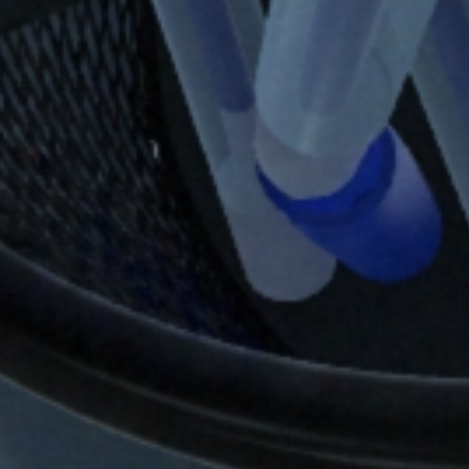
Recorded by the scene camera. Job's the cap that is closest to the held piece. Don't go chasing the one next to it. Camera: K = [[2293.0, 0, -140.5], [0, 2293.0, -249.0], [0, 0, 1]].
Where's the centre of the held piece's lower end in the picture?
(292, 195)
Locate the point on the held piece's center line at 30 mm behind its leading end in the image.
(331, 65)
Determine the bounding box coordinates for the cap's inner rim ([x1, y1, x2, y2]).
[268, 100, 381, 213]
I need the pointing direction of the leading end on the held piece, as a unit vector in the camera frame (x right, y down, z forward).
[0.10, 0.41, 0.91]
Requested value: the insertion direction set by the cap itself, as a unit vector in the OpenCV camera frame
[0.32, 0.32, 0.89]
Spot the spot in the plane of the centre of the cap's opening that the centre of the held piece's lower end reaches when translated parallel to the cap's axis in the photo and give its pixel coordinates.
(300, 202)
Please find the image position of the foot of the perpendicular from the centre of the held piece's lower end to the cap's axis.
(317, 147)
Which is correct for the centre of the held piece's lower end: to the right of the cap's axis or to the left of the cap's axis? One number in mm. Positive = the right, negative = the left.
-1.8
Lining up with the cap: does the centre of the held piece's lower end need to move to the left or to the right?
right
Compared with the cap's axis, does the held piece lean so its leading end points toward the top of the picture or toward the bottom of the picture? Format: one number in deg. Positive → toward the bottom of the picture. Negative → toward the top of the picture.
4
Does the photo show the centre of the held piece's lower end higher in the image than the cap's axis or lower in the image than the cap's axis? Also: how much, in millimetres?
lower, 3.0 mm
